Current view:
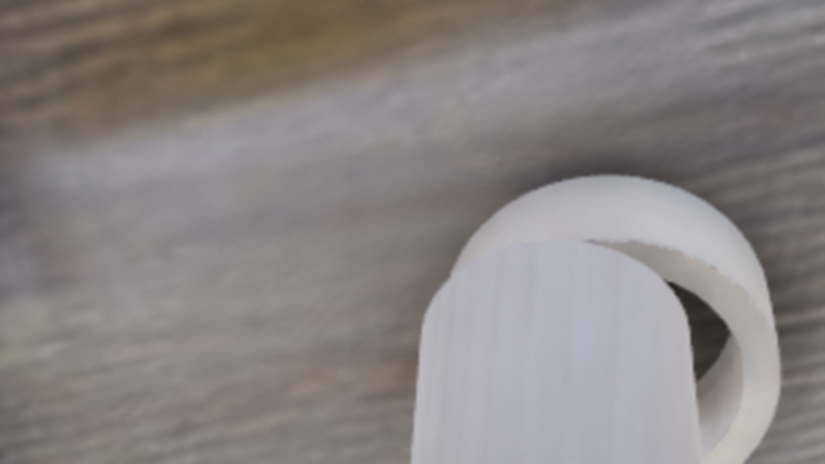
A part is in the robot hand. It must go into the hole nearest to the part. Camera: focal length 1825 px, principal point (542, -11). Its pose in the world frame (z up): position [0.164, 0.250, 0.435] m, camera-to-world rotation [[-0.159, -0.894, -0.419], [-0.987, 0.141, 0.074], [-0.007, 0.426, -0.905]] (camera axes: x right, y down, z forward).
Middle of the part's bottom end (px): (555, 342)
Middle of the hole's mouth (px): (609, 383)
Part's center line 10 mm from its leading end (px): (555, 407)
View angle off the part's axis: 43°
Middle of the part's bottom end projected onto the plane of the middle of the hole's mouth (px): (555, 287)
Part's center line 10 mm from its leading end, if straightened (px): (555, 398)
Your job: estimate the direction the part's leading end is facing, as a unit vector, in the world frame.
[0.13, -0.02, -0.99]
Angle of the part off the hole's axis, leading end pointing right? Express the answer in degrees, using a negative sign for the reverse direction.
0
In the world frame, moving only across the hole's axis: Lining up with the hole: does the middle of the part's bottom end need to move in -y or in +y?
-y
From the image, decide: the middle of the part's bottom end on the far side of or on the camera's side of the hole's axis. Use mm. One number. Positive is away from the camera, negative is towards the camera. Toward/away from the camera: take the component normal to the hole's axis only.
-14.2
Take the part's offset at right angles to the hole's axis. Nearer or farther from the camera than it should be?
nearer
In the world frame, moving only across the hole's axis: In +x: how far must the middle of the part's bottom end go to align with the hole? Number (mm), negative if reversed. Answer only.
-14.9
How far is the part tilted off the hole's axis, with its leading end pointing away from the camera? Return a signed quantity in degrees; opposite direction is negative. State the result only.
-7
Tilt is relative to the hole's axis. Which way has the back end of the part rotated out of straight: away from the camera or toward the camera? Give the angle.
Away from the camera, 7°
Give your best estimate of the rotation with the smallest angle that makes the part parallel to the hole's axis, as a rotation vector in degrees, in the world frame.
[1, 7, 0]
